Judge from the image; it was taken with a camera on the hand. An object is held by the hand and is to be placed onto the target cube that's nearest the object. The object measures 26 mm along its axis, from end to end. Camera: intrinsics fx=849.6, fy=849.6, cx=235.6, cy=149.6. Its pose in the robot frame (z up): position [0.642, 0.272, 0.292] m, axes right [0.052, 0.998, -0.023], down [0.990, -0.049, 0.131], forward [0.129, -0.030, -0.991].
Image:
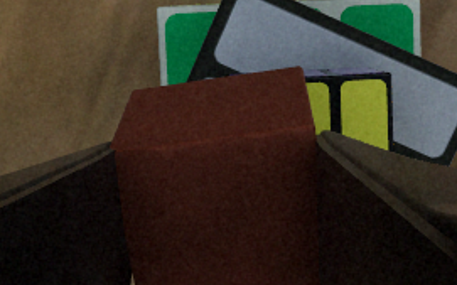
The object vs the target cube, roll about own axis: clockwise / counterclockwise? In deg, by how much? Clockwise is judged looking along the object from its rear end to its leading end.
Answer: 6 degrees counterclockwise
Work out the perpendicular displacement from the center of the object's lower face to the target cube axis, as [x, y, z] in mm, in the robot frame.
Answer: [3.4, 12.8, 0.0]
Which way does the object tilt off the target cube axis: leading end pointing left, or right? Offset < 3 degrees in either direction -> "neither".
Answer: neither
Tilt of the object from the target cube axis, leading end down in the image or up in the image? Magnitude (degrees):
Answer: 14 degrees up
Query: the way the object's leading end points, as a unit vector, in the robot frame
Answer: [-0.25, 0.00, -0.97]
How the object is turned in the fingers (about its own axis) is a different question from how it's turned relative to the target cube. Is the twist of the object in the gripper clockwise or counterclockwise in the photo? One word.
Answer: counterclockwise
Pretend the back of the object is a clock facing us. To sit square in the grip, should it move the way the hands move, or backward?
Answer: It should move the way the hands move, 6°.
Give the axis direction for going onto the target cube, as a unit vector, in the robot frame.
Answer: [0.00, 0.00, -1.00]
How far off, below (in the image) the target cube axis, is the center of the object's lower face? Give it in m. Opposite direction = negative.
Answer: -0.0027
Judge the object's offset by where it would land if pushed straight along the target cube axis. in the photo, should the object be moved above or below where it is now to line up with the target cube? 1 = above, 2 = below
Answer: 2
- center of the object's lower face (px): [229, 156]
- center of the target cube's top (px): [308, 162]
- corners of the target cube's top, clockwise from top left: [218, 81], [392, 72], [397, 242], [228, 249]
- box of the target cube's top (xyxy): [218, 72, 397, 249]
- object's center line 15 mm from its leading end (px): [227, 198]
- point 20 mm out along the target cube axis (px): [317, 182]
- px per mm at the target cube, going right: 6.0
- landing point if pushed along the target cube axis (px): [231, 146]
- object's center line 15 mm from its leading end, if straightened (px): [226, 171]
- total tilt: 14 degrees
